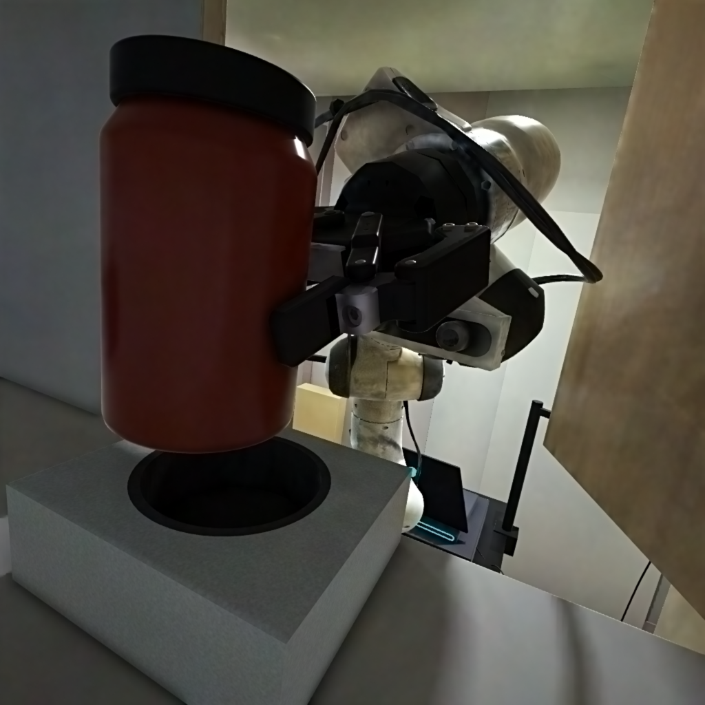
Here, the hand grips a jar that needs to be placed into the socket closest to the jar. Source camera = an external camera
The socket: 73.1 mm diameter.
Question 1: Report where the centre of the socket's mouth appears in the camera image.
[235, 472]
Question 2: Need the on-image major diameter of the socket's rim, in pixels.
181 px
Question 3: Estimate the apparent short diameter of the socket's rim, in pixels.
92 px
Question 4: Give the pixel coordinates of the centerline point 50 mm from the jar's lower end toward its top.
[210, 293]
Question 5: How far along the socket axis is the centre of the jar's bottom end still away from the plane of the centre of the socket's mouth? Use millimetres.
24.9 mm
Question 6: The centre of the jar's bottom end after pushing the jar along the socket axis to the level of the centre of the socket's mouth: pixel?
[201, 470]
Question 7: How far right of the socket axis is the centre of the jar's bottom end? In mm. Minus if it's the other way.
-14.0
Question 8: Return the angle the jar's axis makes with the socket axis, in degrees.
0°
